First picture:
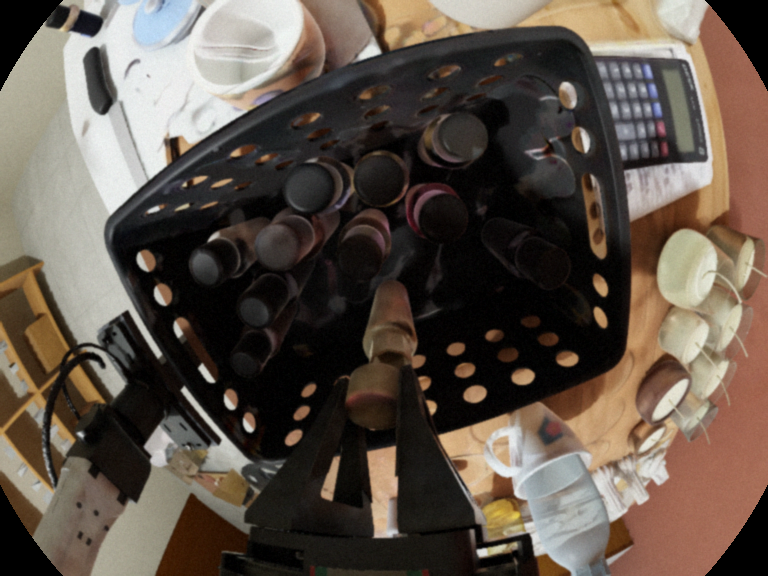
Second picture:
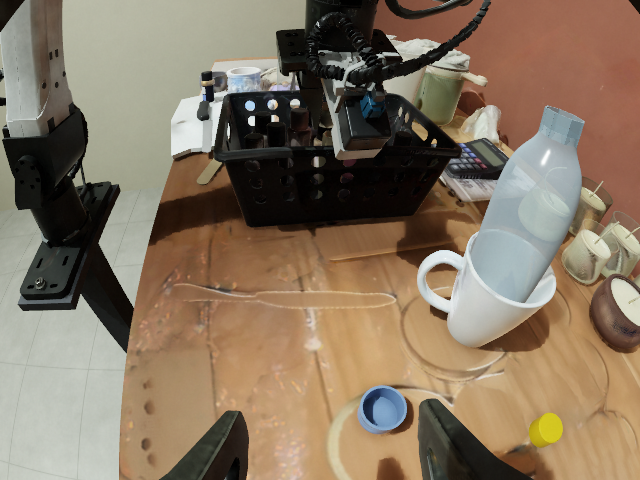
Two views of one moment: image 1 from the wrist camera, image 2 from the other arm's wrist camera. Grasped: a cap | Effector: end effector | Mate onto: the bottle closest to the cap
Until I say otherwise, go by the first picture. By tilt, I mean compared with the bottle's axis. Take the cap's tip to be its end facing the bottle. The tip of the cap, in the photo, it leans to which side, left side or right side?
right
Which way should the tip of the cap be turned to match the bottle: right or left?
Left
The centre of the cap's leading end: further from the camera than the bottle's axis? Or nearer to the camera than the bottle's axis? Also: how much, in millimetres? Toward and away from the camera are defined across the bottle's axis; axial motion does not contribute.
further, 0.1 mm
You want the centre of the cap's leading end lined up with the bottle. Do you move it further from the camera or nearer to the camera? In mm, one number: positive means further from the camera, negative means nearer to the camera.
-0.1
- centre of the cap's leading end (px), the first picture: (378, 382)
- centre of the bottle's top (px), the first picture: (390, 366)
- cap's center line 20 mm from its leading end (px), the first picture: (374, 414)
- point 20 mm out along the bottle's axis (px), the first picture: (390, 393)
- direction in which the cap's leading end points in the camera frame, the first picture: [0.07, -0.44, 0.90]
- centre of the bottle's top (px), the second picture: (333, 134)
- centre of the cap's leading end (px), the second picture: (329, 123)
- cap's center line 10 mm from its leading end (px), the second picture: (329, 114)
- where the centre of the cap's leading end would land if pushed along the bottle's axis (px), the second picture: (328, 133)
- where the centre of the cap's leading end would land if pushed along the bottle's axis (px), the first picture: (379, 366)
